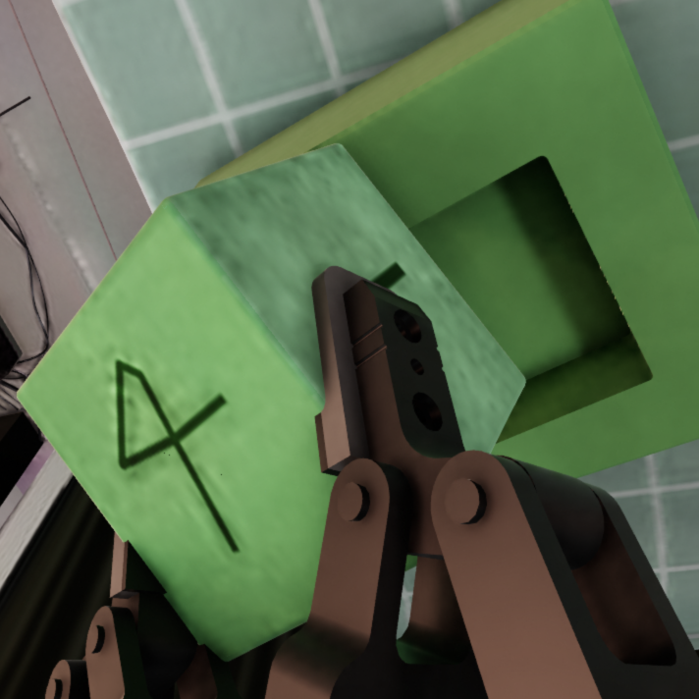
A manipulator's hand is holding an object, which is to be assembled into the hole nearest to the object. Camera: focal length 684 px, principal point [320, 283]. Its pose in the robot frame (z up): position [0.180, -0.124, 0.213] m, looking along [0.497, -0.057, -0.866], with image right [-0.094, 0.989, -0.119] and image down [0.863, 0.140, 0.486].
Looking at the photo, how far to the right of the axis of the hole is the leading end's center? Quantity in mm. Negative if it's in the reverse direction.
-36.5

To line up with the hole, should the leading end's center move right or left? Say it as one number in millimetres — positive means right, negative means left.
36.5

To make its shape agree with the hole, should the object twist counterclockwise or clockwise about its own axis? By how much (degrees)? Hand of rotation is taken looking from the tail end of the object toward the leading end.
Clockwise, 14 degrees

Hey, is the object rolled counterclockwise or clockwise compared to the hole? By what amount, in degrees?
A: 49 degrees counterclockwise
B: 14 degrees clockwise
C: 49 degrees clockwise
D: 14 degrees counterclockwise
D

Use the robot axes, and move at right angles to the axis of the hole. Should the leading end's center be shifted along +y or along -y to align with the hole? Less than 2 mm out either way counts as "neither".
+y

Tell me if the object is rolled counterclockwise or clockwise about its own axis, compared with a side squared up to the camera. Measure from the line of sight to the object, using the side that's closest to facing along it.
Clockwise

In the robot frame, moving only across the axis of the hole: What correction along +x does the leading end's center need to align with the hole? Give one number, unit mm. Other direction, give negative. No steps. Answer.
5.0

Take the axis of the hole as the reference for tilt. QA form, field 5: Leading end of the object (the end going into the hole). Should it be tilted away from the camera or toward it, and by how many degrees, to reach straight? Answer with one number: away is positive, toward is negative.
-10°

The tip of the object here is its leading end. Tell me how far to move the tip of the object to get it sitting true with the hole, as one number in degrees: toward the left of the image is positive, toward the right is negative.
21°

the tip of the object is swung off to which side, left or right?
right

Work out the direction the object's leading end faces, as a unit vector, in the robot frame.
[0.10, 0.37, -0.92]

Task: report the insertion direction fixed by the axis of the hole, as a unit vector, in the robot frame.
[0.00, 0.00, -1.00]

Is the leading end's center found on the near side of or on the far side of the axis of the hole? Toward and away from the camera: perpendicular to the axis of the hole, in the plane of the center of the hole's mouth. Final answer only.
Near side
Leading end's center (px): [343, 335]
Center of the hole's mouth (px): [479, 334]
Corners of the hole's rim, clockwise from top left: [297, 278], [545, 154], [659, 387], [430, 469]
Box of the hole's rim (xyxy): [297, 154, 659, 469]
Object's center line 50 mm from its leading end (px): [233, 429]
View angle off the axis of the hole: 34 degrees
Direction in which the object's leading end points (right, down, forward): [0.47, -0.31, 0.83]
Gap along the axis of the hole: 18.3 mm
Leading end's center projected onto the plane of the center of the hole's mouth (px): [349, 300]
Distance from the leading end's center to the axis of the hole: 38.2 mm
